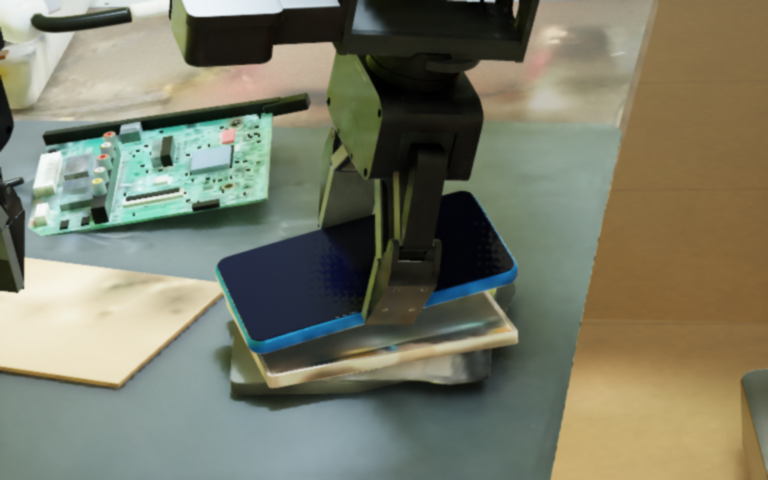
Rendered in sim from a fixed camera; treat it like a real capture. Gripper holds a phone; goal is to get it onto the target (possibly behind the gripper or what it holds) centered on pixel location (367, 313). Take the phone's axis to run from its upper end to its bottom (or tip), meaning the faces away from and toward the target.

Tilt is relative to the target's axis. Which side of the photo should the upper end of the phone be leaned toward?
The right.
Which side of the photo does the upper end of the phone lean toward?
The left.
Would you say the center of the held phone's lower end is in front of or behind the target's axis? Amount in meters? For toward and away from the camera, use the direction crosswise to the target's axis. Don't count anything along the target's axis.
0.0014 m in front
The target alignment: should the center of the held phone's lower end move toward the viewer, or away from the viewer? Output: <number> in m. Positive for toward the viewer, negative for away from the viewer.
-0.0014
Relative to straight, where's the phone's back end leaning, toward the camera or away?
It's leaning toward the camera.
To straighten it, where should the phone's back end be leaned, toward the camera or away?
It should be leaned away from the camera.
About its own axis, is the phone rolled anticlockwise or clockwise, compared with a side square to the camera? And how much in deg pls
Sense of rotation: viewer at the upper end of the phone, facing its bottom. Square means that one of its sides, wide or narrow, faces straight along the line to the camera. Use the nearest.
11° anticlockwise
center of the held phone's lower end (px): (365, 276)
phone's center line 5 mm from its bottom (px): (364, 269)
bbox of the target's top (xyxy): [229, 255, 514, 378]
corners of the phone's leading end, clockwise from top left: (213, 270), (473, 198), (522, 282), (250, 359)
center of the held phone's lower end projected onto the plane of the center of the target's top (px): (368, 315)
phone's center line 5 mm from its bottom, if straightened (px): (364, 267)
